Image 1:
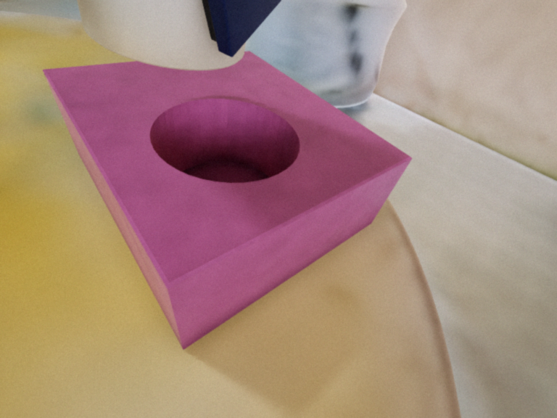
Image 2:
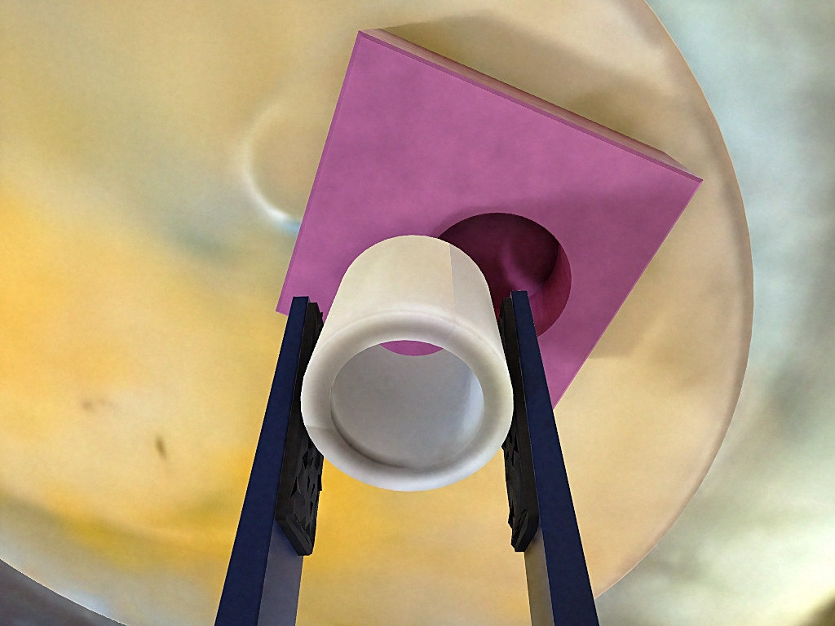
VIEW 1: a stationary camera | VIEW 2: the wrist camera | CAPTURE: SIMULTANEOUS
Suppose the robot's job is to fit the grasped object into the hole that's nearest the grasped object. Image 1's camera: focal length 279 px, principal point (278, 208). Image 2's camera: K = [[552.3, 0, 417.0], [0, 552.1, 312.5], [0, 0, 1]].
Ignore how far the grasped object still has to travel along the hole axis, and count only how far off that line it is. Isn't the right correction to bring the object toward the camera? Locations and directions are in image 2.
No
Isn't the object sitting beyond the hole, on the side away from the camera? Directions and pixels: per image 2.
No
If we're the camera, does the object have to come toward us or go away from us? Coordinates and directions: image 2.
away from us
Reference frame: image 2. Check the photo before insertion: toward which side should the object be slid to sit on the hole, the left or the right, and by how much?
The right, 22.7 mm
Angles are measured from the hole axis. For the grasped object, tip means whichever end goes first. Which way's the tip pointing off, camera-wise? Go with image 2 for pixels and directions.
Away from the camera.
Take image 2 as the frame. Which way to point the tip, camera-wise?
Toward the camera.
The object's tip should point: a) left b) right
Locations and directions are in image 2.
b
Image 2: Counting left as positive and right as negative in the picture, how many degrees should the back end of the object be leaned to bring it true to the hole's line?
3.7°
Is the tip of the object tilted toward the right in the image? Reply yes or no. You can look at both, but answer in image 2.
no
